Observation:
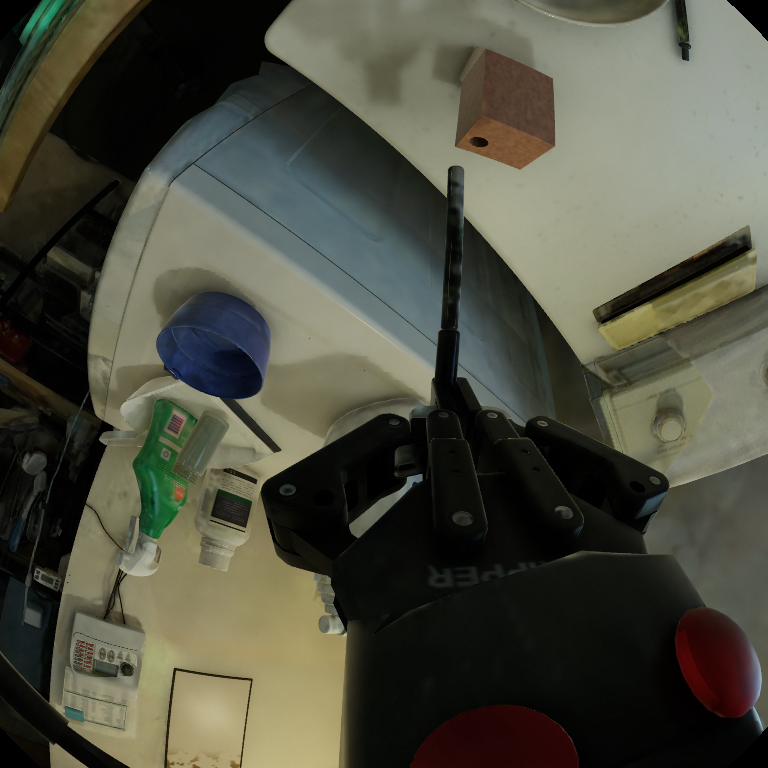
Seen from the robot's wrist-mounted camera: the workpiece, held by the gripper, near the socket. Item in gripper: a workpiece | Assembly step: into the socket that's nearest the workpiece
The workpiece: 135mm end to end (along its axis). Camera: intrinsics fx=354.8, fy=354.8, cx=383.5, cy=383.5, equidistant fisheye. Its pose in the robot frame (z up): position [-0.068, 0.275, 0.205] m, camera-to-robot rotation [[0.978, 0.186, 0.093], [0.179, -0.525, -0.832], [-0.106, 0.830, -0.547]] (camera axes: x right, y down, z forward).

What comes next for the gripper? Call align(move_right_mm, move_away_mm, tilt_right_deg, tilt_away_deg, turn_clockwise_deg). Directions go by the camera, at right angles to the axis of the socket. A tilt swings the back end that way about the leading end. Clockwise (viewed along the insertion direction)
align(10.6, 16.0, -5, 0, 0)
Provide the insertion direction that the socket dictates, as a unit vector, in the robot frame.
[-0.04, 0.65, -0.76]
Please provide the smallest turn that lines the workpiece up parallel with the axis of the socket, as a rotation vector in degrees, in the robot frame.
[1, -4, -3]
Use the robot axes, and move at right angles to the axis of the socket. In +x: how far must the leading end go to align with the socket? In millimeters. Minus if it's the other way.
14
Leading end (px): [456, 168]
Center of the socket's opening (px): [478, 142]
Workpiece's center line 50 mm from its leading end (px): [453, 260]
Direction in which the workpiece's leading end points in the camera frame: [0.06, -0.99, -0.11]
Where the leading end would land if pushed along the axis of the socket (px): [461, 124]
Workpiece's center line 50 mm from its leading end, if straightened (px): [444, 259]
